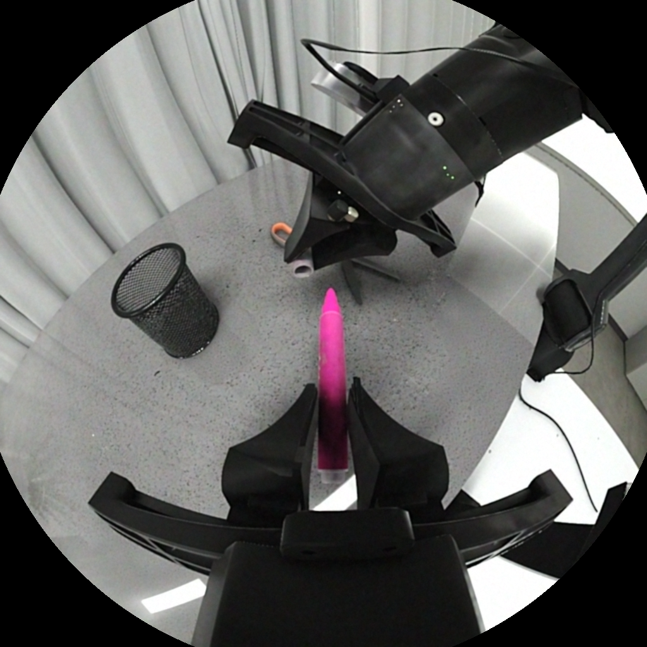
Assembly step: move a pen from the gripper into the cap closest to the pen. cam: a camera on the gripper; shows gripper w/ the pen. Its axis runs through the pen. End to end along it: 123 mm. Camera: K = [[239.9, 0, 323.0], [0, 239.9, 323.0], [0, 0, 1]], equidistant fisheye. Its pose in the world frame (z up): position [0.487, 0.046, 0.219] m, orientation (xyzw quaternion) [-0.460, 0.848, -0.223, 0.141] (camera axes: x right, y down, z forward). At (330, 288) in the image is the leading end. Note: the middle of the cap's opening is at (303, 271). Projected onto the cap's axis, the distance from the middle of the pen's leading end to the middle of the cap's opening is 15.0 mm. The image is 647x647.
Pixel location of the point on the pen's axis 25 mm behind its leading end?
(331, 317)
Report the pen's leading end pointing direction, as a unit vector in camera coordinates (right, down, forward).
[0.00, -0.83, 0.56]
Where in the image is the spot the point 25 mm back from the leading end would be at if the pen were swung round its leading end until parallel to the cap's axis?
(335, 319)
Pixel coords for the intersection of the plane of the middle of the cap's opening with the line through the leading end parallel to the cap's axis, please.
(327, 272)
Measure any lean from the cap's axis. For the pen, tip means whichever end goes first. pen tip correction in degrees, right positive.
-6.7
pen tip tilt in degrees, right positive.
6.7
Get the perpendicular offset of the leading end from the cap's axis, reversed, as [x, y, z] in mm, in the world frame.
[7.6, 16.3, 5.0]
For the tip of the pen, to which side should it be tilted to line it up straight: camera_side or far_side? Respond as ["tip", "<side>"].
["tip", "camera_side"]
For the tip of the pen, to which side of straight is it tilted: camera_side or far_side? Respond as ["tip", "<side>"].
["tip", "far_side"]
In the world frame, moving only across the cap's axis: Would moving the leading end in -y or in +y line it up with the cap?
+y
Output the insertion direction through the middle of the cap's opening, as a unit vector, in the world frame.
[0.90, -0.43, 0.04]
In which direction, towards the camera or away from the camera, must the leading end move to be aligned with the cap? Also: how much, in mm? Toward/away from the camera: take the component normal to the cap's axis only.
5.5 mm towards
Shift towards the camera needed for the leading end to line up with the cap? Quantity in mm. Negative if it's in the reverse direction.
5.5
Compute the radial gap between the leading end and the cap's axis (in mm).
18.7
